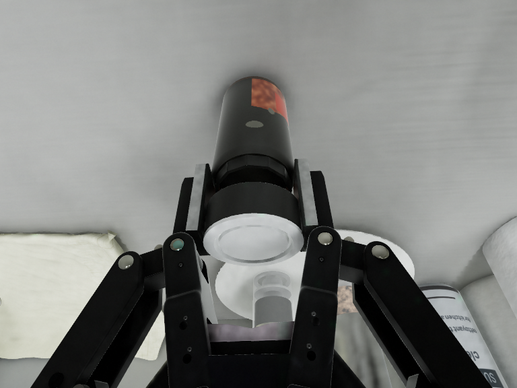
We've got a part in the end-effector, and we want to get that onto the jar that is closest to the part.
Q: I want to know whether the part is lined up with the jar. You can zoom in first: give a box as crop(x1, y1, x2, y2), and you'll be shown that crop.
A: crop(180, 110, 320, 250)
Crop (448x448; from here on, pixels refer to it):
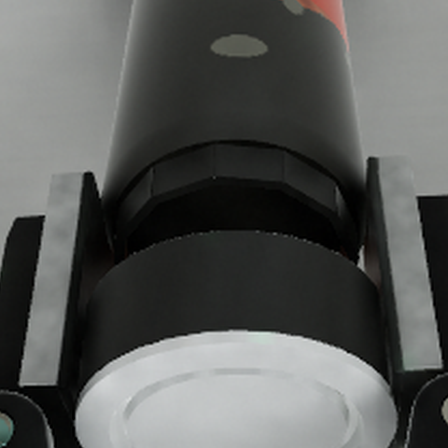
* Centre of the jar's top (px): (235,271)
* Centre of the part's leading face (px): (235,326)
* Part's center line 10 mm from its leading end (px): (236,388)
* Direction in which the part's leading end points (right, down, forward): [-0.02, -0.79, 0.62]
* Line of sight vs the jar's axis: 45°
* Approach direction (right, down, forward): [0.00, -0.71, 0.70]
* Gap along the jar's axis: 8.9 mm
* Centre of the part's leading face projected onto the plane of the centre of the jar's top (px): (236,279)
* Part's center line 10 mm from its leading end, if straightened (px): (235,383)

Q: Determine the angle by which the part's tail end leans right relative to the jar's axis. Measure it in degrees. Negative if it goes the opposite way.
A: +1

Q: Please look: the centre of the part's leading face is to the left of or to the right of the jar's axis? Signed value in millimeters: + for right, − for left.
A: +0.1

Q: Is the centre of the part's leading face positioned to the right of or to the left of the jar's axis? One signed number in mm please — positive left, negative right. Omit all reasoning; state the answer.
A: -0.1

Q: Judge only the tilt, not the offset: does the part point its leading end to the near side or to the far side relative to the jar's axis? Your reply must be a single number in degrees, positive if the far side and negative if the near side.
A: -7

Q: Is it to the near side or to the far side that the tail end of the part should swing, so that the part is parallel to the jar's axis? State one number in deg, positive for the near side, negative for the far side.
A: +7

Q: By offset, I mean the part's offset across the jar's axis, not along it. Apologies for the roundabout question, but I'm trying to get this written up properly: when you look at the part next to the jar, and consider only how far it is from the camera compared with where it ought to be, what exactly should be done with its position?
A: Move it closer to the camera

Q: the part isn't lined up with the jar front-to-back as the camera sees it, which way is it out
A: back, away from the camera
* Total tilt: 7°
